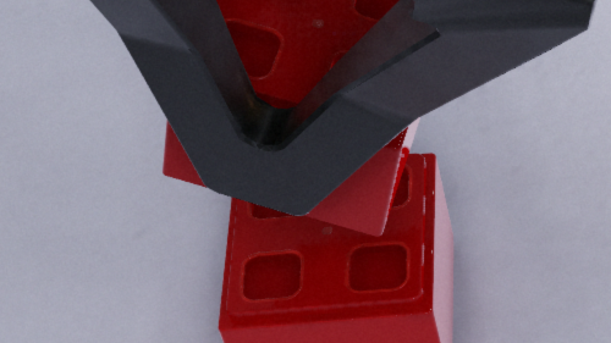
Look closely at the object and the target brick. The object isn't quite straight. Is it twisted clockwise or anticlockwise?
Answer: clockwise

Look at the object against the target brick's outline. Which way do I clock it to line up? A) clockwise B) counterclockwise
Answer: B

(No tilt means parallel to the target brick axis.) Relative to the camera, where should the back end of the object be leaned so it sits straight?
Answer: Away from the camera

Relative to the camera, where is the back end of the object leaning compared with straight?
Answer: Toward the camera

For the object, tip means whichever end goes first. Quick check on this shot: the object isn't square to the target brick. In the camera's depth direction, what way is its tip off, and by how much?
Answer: Away from the camera, 9°

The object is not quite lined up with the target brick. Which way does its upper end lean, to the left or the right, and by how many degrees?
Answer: To the right, 16°

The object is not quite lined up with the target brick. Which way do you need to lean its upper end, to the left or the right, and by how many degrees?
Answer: To the left, 16°

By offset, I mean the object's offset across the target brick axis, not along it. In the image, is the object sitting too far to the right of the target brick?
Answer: Yes

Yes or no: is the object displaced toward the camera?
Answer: No
